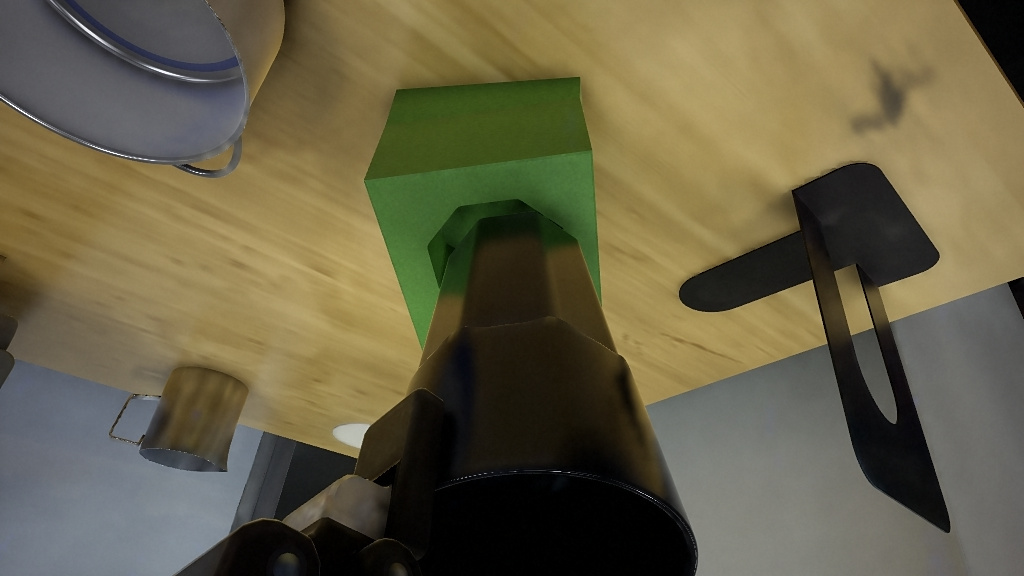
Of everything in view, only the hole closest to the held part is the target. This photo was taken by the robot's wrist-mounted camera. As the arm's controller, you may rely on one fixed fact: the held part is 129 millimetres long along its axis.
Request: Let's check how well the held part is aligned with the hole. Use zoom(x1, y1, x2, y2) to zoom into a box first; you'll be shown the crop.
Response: zoom(220, 16, 780, 576)
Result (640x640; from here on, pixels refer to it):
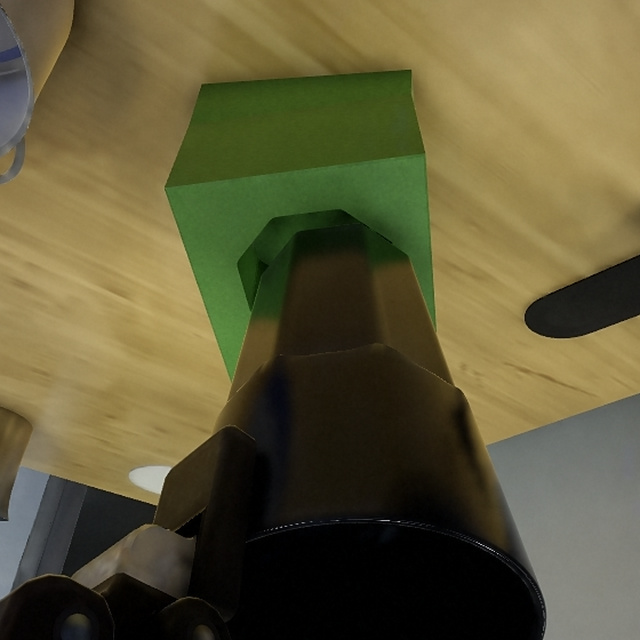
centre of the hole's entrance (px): (319, 279)
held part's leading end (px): (338, 289)
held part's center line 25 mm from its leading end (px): (340, 330)
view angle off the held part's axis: 33 degrees
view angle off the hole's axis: 37 degrees
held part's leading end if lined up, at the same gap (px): (319, 303)
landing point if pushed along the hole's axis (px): (338, 265)

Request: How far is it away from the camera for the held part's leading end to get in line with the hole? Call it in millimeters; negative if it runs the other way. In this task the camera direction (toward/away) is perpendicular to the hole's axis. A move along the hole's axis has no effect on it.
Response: +6.6

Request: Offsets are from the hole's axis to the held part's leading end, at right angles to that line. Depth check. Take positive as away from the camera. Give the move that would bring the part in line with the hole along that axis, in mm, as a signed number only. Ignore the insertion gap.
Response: +6.6

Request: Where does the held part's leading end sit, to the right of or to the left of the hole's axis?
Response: right

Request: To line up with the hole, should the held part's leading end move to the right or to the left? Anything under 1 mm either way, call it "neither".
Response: left

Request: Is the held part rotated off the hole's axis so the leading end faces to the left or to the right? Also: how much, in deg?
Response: 1 degree left

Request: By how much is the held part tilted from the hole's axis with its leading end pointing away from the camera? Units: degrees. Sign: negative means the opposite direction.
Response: +5
